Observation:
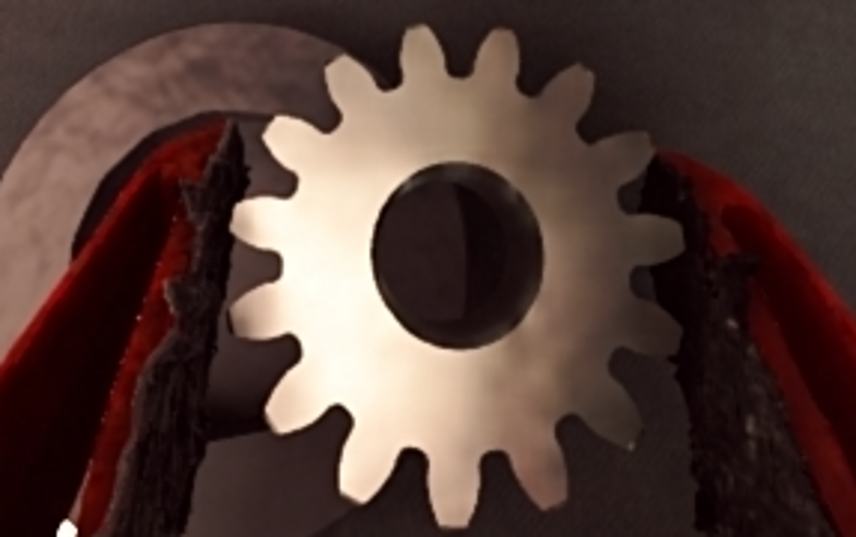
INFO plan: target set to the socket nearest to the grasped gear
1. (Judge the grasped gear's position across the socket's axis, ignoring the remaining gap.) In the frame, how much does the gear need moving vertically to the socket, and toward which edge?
2.6 mm, toward the bottom edge
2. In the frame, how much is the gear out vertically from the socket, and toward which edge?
2.6 mm, toward the top edge
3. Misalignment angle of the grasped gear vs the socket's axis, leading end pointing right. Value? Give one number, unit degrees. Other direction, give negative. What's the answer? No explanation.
0
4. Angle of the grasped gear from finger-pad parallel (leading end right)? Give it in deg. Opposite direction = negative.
1
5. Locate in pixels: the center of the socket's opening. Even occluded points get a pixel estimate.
(221, 265)
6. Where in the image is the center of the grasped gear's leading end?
(441, 248)
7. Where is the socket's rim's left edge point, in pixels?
(68, 265)
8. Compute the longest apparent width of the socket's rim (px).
335 px
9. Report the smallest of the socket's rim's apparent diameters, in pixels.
298 px
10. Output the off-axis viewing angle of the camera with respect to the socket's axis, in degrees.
10 degrees
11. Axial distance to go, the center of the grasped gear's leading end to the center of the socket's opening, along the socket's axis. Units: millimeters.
Unclear from nearly end-on: about 19 to 34 mm. A side view would settle it.
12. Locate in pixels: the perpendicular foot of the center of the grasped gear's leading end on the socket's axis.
(180, 272)
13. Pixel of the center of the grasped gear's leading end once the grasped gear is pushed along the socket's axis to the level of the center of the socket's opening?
(431, 245)
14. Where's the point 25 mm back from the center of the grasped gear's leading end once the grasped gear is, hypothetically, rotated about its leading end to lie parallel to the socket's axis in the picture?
(455, 252)
